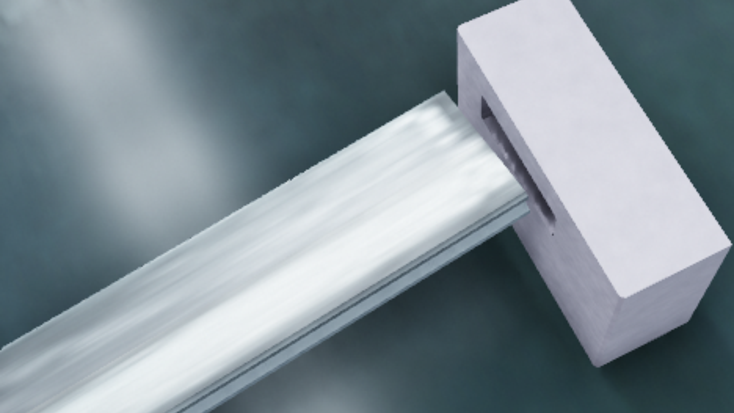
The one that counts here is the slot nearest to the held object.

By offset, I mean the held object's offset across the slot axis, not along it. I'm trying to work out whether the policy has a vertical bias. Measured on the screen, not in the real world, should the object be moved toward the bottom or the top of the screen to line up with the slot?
Bottom
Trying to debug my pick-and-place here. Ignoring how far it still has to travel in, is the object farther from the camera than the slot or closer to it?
Closer
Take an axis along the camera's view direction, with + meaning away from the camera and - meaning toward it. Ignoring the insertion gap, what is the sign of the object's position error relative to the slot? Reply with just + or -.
-
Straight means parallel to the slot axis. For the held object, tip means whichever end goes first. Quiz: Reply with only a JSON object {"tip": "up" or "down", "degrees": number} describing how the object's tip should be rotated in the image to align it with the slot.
{"tip": "down", "degrees": 7}
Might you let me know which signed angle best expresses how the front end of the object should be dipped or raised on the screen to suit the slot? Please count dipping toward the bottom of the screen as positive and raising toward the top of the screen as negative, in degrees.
+7°
